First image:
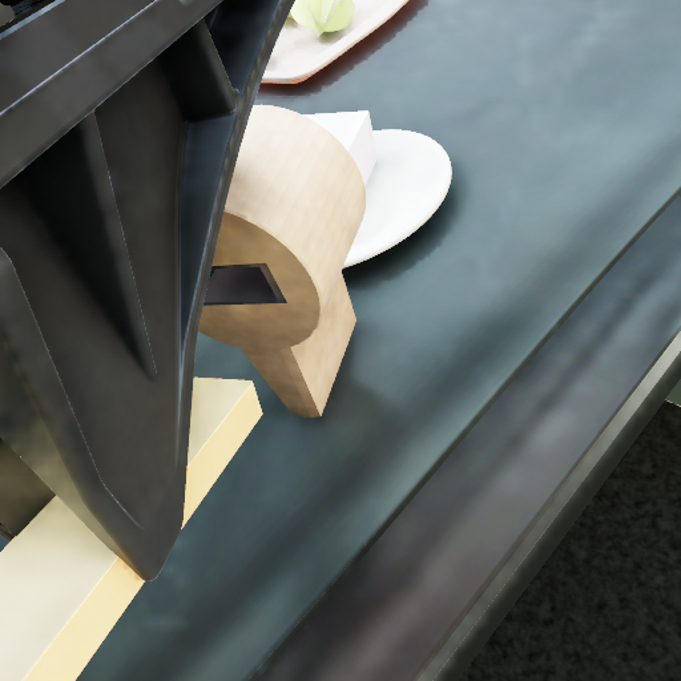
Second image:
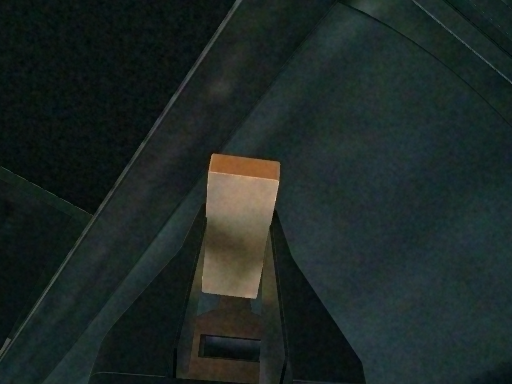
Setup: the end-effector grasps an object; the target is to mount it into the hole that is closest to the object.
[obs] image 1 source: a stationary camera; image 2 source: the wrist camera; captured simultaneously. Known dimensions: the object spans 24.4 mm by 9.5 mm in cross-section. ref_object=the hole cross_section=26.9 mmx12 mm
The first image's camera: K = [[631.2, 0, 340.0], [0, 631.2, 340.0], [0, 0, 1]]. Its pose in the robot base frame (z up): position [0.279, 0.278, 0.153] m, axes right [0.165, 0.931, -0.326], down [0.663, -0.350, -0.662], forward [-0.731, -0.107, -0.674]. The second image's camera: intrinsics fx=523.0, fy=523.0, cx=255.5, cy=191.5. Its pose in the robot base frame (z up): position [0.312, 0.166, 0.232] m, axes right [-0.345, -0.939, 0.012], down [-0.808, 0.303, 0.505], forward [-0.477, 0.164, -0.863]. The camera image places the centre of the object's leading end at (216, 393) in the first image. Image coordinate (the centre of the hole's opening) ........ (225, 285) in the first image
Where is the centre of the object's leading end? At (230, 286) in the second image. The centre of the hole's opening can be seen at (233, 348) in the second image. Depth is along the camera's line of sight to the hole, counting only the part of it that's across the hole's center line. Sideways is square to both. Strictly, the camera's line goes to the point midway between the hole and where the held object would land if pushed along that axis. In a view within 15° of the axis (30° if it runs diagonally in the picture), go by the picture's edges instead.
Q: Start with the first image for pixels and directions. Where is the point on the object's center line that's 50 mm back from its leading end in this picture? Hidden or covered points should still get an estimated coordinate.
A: (81, 556)
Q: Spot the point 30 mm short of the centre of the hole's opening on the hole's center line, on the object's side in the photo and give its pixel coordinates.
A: (175, 374)
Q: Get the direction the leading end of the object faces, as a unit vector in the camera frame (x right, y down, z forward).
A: [0.34, -0.53, 0.77]
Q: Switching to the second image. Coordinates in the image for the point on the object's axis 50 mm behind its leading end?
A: (239, 214)
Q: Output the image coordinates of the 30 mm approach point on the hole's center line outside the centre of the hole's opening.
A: (241, 299)
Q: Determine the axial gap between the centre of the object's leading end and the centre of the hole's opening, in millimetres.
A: 27.6 mm
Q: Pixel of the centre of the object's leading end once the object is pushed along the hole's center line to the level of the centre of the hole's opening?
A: (224, 331)
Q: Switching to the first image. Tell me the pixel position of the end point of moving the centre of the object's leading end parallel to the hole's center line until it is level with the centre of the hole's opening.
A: (256, 312)
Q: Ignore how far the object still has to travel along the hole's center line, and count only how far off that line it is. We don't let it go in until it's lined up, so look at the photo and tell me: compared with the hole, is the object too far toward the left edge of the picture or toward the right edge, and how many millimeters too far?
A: Toward the right edge, 10.6 mm
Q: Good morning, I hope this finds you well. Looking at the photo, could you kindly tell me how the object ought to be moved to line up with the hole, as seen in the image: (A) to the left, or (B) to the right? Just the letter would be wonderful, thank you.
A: A
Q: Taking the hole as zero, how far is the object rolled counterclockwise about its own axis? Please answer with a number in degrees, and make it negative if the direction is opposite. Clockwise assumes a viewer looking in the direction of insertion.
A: -2
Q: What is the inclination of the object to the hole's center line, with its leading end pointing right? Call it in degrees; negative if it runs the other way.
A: 10
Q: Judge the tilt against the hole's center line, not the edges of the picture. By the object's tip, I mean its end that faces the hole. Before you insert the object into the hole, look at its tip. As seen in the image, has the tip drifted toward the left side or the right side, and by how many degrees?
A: The right side, 10 degrees
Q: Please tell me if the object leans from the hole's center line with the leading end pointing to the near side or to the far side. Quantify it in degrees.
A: Far side, 13°
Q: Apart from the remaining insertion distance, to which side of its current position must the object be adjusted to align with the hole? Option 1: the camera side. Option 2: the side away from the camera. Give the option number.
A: 1
